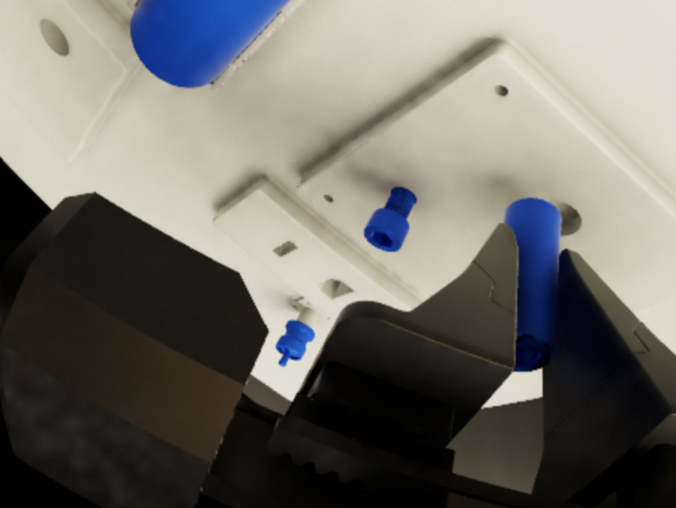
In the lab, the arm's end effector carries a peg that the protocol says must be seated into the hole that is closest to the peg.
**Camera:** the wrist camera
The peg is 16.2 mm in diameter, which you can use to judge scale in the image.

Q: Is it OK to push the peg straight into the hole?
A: No. Tilt the peg's back end 8° left and 8° away from the camera, pivoting on its leading end. Move the peg 6.0 mm right and 12.0 mm away from the camera. Then guide it straight in.
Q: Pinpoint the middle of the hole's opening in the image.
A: (553, 218)
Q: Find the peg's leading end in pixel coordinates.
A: (532, 217)
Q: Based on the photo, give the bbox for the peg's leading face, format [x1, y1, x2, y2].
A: [504, 196, 561, 237]
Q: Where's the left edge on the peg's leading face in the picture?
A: (504, 212)
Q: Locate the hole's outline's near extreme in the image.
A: (558, 201)
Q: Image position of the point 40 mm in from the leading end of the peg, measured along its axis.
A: (520, 326)
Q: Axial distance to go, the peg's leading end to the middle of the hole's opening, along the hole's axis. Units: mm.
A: 11.5 mm
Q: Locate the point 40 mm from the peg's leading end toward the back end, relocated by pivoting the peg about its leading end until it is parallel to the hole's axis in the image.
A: (495, 334)
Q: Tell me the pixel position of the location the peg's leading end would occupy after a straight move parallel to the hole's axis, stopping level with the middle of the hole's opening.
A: (541, 188)
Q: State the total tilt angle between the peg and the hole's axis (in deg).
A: 11°
